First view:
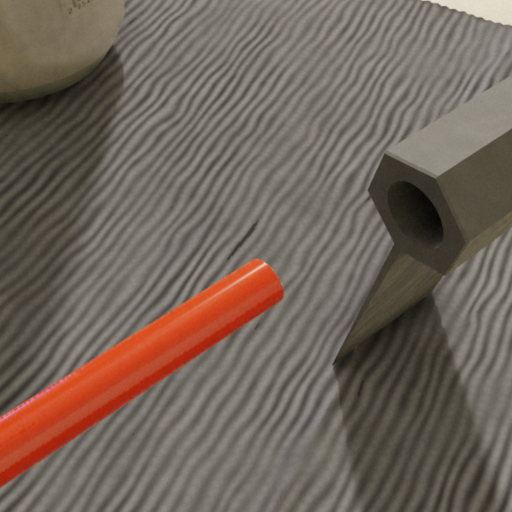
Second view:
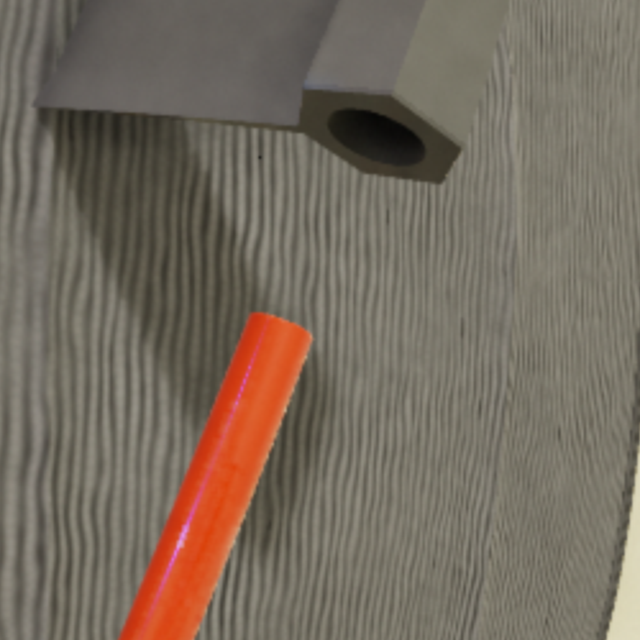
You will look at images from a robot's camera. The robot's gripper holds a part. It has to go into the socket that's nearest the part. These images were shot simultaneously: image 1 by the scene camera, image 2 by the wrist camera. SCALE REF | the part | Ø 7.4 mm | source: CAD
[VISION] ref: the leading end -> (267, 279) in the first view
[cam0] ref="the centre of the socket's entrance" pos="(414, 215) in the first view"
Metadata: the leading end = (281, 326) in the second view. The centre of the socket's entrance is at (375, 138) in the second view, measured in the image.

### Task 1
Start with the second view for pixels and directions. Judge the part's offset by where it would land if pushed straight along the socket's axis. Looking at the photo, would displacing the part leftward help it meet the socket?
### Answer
No
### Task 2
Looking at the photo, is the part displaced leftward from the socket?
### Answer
Yes
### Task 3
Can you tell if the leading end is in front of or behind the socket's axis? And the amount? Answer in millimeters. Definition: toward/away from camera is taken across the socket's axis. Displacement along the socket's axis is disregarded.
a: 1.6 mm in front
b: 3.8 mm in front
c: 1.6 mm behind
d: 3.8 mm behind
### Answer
b
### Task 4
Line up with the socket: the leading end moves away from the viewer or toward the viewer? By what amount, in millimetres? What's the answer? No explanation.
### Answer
3.8 mm away
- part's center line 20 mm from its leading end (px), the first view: (152, 354)
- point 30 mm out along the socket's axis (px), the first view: (270, 312)
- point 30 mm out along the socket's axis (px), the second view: (288, 365)
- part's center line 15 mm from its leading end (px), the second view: (230, 455)
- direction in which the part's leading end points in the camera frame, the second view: [0.37, -0.90, 0.25]
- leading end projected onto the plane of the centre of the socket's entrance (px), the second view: (363, 118)
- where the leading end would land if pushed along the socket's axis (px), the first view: (397, 196)
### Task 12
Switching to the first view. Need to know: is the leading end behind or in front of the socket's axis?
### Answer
behind
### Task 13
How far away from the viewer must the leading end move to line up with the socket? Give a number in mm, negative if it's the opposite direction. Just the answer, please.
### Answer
-1.3
